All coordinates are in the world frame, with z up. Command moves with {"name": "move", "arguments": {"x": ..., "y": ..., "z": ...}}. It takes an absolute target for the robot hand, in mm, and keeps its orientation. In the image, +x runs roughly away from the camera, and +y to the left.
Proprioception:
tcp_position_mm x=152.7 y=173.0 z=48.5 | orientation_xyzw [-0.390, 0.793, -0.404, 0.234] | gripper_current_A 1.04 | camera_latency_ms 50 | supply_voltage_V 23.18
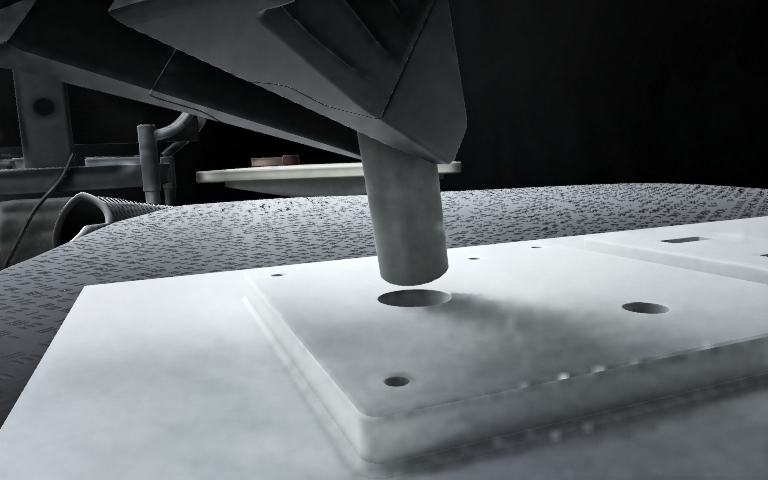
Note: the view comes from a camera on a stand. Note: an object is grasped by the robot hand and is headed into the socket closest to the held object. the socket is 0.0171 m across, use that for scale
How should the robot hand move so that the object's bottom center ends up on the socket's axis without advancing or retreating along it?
{"name": "move", "arguments": {"x": 152.2, "y": 173.2, "z": 48.5}}
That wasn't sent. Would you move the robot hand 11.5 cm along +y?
{"name": "move", "arguments": {"x": 152.7, "y": 288.0, "z": 48.5}}
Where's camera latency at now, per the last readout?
50 ms
